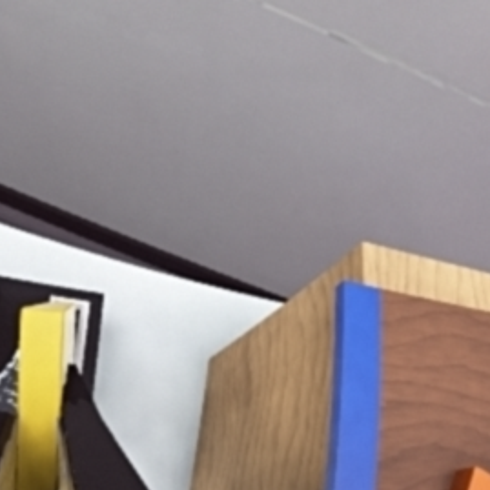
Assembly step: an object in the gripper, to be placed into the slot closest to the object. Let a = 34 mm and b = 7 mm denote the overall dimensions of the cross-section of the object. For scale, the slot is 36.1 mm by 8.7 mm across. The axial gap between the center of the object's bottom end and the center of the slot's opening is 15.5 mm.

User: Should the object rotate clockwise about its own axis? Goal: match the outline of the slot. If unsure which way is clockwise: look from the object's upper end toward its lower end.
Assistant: yes
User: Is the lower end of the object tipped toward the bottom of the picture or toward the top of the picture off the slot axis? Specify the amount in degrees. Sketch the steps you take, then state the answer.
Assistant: Lower end at (62, 355)
50 mm back along its center line: (53, 376)
If it were straight, that would be at (84, 306)
The difference has a component of 68.4 px toward the bottom of the picture
At about 4.09 px/mm, that's 68.4 / 4.09 = 16.7 mm
Its upper end leans asin(16.7 / 50) = 20° that way, so its lower end points toward the top of the picture
So: up, 20°
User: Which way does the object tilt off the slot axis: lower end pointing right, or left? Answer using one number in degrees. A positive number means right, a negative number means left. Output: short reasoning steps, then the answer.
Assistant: Lower end at (62, 355)
50 mm back along its center line: (53, 376)
If it were straight, that would be at (84, 306)
The difference has a component of 28.3 px left
At about 4.27 px/mm, that's 28.3 / 4.27 = 6.6 mm
Its upper end leans asin(6.6 / 50) = 8° that way, so its lower end points right
So: 8
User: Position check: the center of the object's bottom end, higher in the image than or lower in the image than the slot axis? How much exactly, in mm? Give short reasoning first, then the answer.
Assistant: Lower end at (62, 355), slot at (62, 354)
Gap along the axis ≈ 15.5 mm
Pushed straight in, it lands at (57, 365)
Its miss has a component of 11.1 px toward the bottom of the picture
Scale that way ≈ 2.81 px/mm
Offset = 11.1 / 2.81 = 4.0 mm
So: lower, 4.0 mm
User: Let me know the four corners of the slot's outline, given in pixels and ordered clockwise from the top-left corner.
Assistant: (55, 301), (84, 306), (71, 409), (40, 405)
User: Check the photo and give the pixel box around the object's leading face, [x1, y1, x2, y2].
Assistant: [49, 301, 75, 407]
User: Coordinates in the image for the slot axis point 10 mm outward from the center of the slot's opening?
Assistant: (66, 347)
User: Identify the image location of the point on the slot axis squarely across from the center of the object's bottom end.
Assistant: (68, 343)
